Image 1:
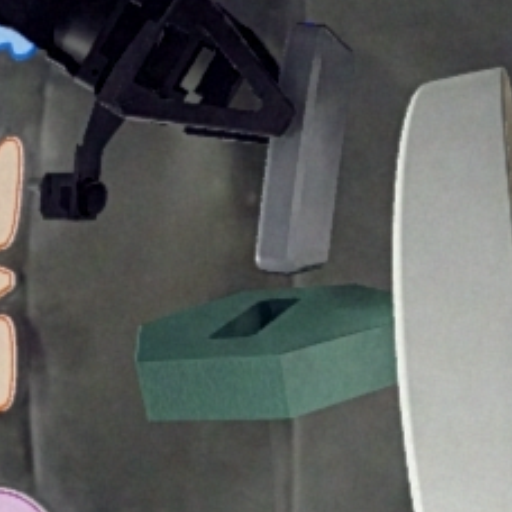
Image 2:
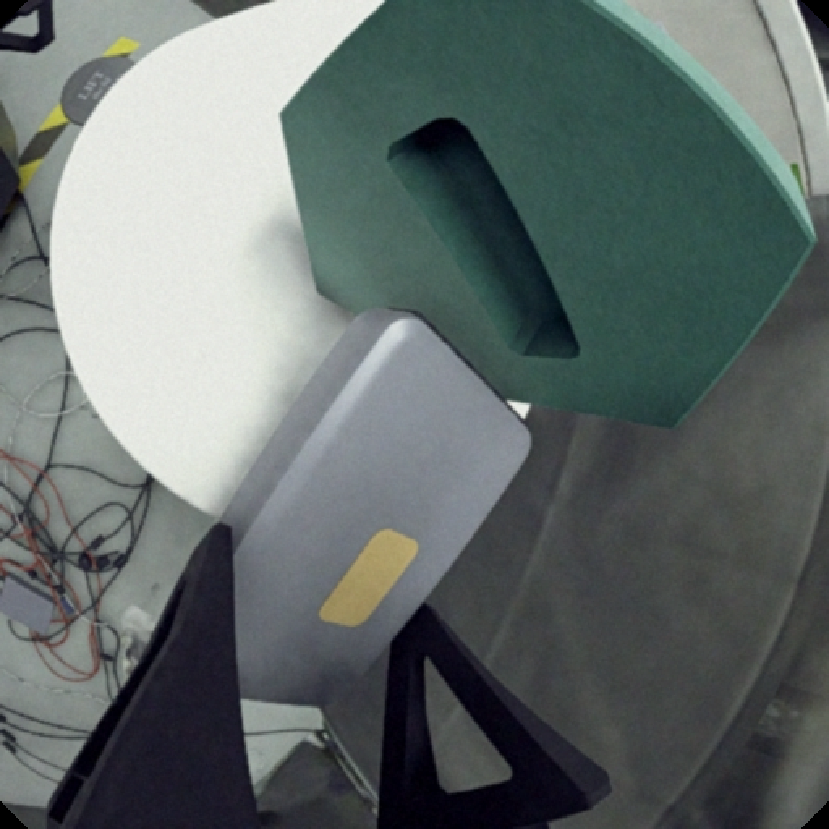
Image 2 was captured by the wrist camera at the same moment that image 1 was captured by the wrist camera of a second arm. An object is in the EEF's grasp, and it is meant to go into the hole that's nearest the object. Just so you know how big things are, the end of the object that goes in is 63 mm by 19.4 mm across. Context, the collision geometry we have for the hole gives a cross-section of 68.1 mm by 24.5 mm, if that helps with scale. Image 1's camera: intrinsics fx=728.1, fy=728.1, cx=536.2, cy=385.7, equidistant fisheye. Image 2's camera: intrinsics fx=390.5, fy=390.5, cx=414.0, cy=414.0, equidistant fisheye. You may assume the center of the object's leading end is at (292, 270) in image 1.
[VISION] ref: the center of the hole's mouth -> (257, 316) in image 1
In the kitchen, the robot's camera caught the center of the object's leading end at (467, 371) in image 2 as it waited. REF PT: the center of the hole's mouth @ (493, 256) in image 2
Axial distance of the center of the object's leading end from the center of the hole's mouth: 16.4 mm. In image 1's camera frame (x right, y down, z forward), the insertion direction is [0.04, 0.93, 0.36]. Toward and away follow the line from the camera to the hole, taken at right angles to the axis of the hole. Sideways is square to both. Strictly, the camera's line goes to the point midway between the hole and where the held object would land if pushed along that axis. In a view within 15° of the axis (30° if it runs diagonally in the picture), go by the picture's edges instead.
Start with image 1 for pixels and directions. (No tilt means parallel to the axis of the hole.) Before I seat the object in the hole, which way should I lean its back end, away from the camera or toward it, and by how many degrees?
Toward the camera, by 4 degrees.
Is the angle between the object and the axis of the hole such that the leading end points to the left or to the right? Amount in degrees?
13 degrees left
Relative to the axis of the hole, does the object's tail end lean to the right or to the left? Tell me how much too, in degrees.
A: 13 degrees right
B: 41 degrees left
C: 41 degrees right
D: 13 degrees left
A
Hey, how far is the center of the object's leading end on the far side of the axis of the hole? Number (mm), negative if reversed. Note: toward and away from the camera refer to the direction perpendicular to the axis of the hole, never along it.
16.7
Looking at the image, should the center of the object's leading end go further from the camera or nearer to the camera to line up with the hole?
nearer
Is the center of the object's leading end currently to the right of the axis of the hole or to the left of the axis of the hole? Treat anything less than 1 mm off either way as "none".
right
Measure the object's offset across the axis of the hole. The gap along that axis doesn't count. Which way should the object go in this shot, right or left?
It should go left.
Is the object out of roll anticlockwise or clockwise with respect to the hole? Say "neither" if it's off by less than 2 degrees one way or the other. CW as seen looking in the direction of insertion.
neither
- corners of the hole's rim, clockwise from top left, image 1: (204, 339), (260, 300), (303, 297), (253, 336)
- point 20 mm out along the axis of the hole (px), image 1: (251, 275)
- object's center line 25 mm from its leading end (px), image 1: (298, 220)
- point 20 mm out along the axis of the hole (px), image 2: (449, 312)
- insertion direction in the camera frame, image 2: [0.55, -0.78, 0.30]
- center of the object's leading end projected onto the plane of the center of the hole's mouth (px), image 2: (496, 328)
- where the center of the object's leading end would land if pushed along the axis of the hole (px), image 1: (297, 302)
